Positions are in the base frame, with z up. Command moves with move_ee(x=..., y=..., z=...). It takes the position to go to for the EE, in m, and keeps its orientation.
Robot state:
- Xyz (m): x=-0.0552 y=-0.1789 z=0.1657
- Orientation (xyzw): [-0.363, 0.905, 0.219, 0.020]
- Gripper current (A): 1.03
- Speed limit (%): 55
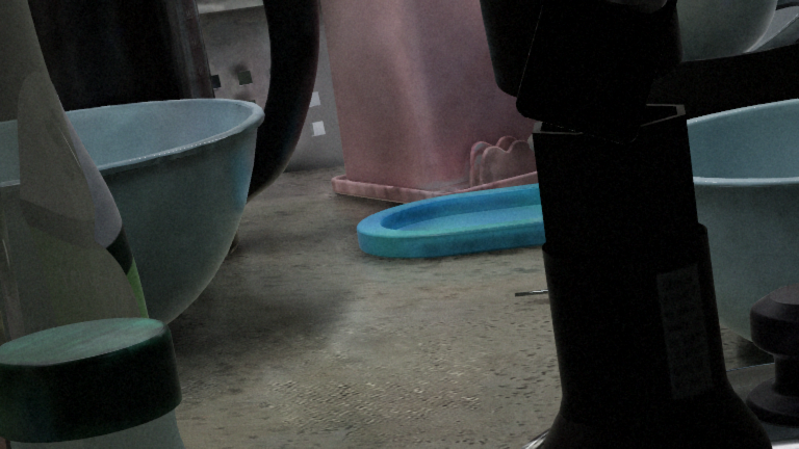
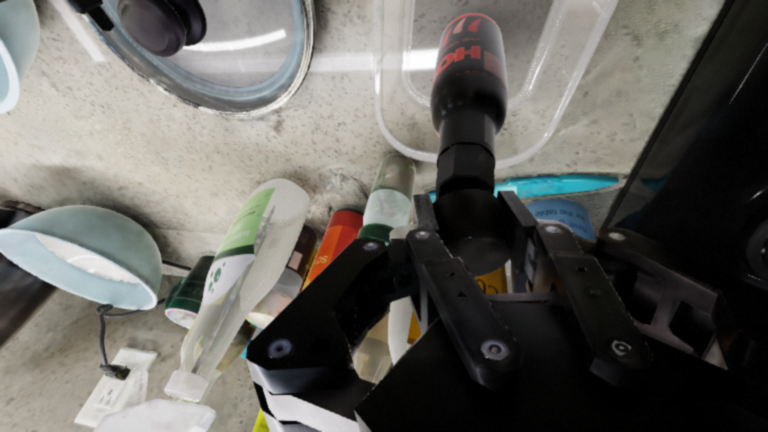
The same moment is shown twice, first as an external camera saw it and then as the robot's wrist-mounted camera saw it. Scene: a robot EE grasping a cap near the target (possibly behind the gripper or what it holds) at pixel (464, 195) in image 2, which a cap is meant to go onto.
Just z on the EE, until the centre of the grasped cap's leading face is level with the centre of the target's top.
move_ee(x=-0.0552, y=-0.1789, z=0.1562)
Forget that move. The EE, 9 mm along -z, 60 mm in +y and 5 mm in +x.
move_ee(x=-0.0502, y=-0.1189, z=0.1567)
